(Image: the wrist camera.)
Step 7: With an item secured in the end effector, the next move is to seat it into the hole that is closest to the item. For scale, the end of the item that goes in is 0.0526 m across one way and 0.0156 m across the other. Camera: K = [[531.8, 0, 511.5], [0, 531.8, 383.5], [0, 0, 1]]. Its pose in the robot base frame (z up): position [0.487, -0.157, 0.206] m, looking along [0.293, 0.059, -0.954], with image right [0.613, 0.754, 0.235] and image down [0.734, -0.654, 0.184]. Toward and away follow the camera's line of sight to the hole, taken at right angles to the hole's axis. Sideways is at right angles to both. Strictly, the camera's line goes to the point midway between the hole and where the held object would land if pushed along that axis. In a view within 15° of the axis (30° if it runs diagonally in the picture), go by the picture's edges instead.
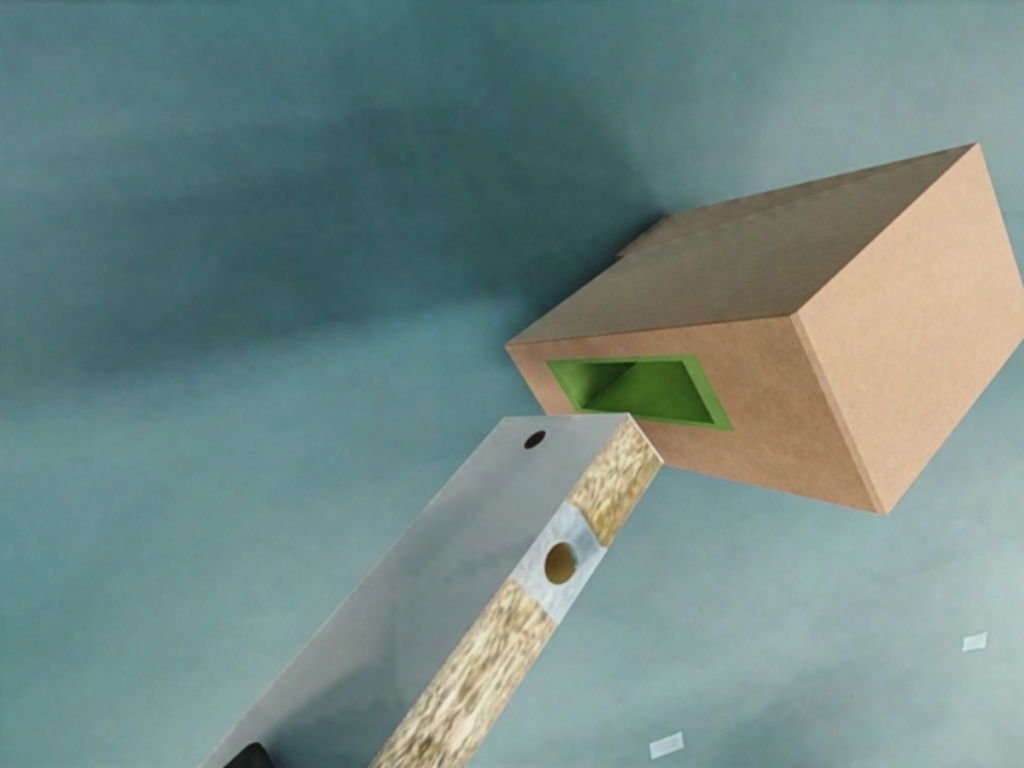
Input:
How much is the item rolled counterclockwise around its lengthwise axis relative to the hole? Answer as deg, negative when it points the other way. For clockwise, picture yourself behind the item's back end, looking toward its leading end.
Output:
-0.4
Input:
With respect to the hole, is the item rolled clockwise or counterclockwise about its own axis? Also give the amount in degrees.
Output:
0.4 deg clockwise
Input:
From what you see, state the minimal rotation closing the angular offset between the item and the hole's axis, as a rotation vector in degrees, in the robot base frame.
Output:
[9, -3, -7]
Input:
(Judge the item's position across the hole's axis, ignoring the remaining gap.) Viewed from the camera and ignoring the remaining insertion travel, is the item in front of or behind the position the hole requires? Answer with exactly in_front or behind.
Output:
behind
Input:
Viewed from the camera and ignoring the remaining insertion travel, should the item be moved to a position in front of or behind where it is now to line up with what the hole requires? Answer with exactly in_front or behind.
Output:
in_front
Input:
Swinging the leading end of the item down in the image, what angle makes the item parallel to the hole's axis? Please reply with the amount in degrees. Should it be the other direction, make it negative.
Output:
10.1
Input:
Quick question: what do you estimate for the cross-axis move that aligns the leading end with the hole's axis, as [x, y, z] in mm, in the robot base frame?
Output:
[-4.6, 2.6, 7.6]
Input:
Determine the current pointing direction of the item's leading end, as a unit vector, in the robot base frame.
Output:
[0.01, 0.92, -0.40]
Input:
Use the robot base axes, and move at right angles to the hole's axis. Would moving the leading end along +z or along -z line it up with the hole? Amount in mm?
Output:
7.6 mm +z
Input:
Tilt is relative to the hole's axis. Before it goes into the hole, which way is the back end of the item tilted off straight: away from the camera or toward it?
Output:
The back end is tilted 5.0° toward the camera.
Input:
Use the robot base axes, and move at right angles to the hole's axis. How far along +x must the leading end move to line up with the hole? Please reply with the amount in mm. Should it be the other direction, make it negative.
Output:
-4.6
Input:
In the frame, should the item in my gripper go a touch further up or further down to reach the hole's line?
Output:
up
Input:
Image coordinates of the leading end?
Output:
[572, 436]
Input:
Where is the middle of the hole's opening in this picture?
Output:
[622, 389]
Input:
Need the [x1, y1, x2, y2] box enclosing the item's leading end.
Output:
[504, 412, 663, 461]
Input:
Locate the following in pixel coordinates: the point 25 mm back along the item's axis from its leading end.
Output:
[516, 508]
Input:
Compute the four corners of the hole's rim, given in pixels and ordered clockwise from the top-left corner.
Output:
[554, 364], [682, 360], [715, 424], [581, 408]
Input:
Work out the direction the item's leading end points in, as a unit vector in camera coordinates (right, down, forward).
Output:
[0.60, -0.67, 0.44]
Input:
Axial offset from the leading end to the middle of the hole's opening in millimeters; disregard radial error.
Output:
15.4 mm
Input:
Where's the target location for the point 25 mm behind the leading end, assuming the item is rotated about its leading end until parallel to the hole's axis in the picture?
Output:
[502, 497]
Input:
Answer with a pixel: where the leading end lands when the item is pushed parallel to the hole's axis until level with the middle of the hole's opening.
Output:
[612, 402]
